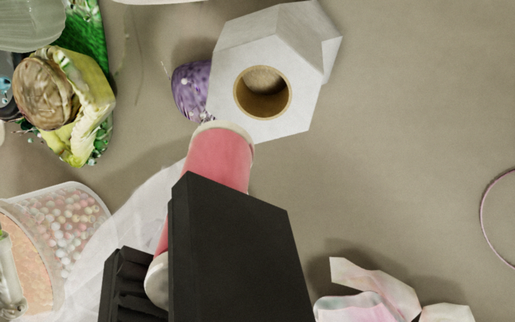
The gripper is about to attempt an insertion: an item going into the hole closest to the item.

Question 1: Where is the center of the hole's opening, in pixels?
(262, 93)

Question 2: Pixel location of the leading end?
(222, 147)

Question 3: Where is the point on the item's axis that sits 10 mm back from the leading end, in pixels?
(218, 165)

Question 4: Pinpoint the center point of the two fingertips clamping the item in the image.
(194, 239)

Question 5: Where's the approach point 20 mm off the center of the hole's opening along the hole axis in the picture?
(258, 116)

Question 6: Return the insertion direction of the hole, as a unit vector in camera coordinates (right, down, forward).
[0.08, -0.56, 0.82]

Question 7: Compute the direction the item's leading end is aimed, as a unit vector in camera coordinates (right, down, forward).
[0.07, -0.59, 0.80]

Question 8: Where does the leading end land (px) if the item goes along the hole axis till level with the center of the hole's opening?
(241, 76)

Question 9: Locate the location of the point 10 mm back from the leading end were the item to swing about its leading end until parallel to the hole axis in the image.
(218, 164)

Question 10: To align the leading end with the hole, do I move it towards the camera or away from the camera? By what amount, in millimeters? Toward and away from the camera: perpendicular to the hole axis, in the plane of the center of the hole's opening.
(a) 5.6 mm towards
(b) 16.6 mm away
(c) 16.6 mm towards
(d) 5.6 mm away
d

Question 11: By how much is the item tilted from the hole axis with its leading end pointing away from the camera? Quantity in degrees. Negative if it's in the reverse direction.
-1.5

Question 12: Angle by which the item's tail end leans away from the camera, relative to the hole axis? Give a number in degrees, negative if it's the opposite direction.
1.5

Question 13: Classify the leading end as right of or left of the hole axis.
Left

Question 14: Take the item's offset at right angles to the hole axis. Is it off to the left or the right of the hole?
left
